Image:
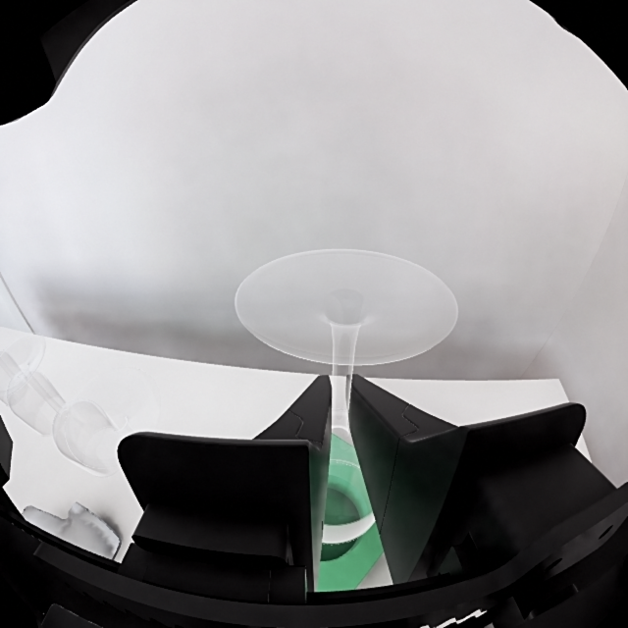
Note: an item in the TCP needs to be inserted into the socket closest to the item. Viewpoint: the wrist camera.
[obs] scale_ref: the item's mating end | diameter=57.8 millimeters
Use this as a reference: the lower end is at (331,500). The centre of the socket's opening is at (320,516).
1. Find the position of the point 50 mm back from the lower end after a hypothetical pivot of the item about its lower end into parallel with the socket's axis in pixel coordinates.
(338,476)
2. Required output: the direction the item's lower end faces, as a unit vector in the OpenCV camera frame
[0.00, 0.84, 0.54]
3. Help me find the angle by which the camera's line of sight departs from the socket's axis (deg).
9.3°
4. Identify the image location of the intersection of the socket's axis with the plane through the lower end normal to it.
(321,511)
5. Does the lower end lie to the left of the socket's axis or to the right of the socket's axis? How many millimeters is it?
right, 6 mm
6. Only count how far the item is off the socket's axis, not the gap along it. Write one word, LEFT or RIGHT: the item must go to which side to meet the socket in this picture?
LEFT
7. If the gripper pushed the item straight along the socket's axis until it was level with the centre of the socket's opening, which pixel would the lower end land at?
(329,506)
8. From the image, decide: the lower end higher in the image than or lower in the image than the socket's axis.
higher
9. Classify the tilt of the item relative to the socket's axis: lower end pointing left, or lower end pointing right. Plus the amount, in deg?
right, 0.5°
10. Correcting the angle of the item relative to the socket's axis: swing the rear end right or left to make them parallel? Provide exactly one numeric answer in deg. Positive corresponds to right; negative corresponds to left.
0.5
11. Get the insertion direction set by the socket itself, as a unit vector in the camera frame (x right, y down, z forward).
[0.00, 0.74, 0.67]
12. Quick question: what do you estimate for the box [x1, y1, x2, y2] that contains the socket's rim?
[272, 473, 368, 561]
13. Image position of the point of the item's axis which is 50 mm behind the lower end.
(336,459)
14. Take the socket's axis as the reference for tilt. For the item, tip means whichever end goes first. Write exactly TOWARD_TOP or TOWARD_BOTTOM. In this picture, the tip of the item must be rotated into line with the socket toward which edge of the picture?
TOWARD_TOP
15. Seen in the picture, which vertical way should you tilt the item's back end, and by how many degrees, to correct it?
Down, 9.5°
